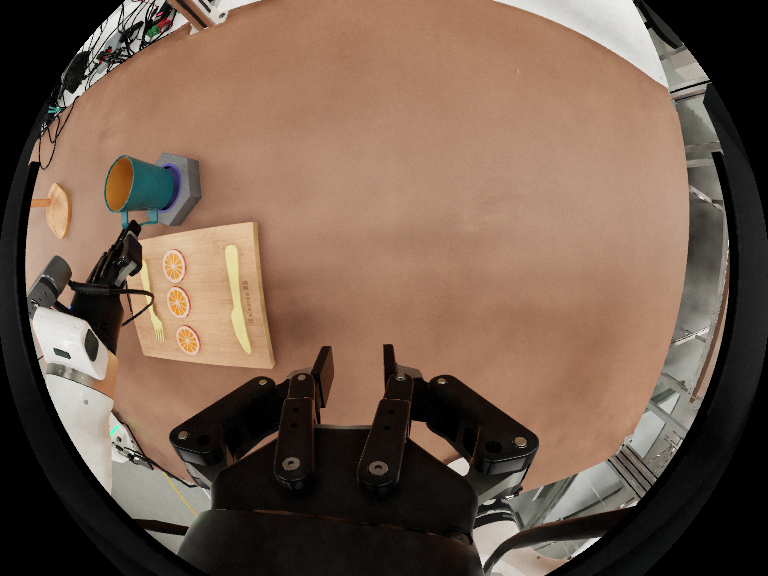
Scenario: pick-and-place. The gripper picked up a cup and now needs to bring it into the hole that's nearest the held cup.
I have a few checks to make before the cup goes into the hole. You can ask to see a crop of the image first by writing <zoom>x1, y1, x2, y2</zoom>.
<zoom>90, 140, 190, 240</zoom>
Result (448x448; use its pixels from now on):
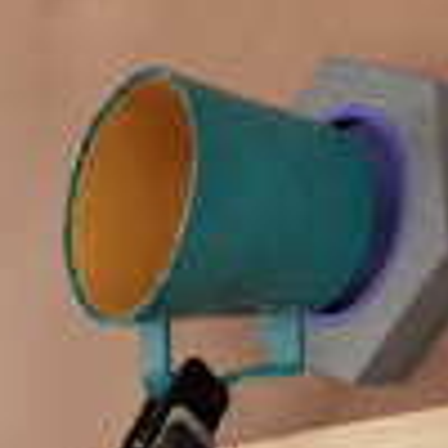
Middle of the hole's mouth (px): (332, 215)
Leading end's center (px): (316, 220)
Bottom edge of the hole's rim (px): (316, 315)
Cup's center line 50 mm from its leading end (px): (224, 208)
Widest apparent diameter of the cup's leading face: 186 px
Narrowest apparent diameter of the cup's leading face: 111 px
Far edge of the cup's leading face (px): (263, 215)
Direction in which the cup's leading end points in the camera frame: [-0.03, -0.20, 0.98]
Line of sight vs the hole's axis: 45.9°

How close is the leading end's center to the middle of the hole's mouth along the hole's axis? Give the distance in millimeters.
Unclear from this far: about 0 to 15 mm. A closer look would help.
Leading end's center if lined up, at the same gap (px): (327, 214)
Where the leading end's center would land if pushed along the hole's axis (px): (322, 221)

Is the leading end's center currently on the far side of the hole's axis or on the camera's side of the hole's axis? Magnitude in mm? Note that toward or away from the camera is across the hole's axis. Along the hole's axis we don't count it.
Unclear from this view: probably between 1.0 mm to the far side and 13.0 mm to the far side. I'd look again from closer, or from another side.
